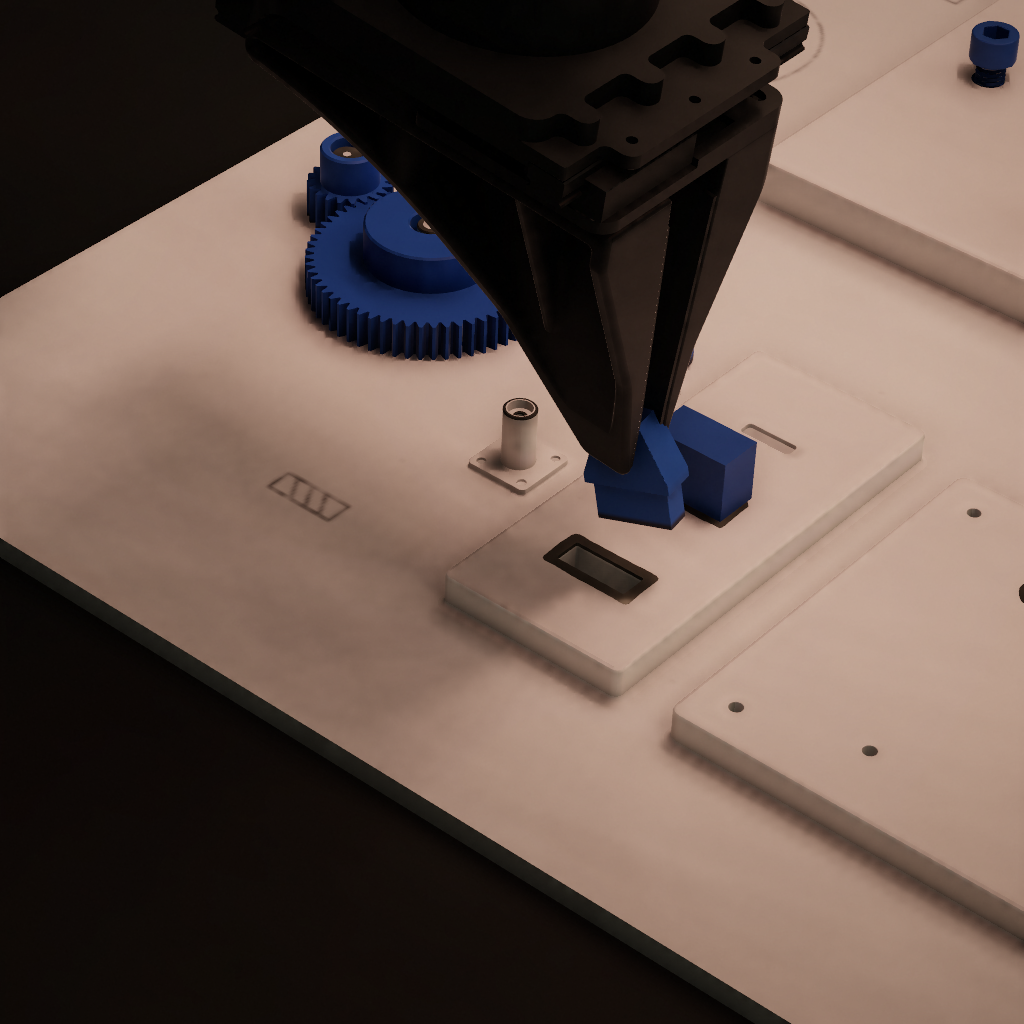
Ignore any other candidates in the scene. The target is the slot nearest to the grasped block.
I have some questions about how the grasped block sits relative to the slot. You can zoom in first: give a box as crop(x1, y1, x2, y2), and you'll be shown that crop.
crop(530, 390, 790, 650)
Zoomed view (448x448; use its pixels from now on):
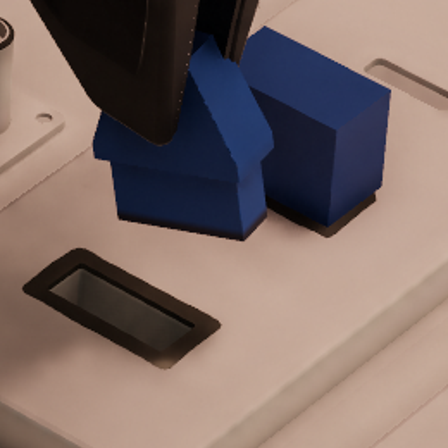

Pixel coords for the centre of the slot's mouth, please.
(120, 306)

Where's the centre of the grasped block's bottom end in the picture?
(192, 218)

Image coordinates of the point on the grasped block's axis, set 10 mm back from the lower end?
(183, 150)

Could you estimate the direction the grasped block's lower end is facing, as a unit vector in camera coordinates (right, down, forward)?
[0.14, 0.86, 0.50]

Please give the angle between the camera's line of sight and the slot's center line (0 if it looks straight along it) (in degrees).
51 degrees

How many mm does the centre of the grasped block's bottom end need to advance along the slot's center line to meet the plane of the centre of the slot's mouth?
15.3 mm

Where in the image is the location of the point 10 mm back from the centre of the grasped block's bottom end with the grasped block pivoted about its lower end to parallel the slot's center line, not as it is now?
(196, 156)

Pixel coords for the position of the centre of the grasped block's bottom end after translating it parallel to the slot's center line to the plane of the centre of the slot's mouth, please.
(185, 310)

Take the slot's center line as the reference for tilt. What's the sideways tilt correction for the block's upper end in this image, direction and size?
Right, 10°

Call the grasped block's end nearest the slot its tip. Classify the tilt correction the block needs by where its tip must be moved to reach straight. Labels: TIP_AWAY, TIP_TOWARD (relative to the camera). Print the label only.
TIP_AWAY

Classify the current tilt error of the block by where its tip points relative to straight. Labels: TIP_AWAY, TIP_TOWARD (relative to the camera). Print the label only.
TIP_TOWARD

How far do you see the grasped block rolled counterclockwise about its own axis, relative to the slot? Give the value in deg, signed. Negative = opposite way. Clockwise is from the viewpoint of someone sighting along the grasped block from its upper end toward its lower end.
10

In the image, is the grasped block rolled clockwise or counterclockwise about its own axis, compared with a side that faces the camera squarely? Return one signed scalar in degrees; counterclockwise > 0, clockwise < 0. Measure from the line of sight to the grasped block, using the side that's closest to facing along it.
-32

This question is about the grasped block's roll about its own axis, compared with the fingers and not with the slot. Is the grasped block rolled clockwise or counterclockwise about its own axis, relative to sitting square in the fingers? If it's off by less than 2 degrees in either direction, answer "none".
counterclockwise
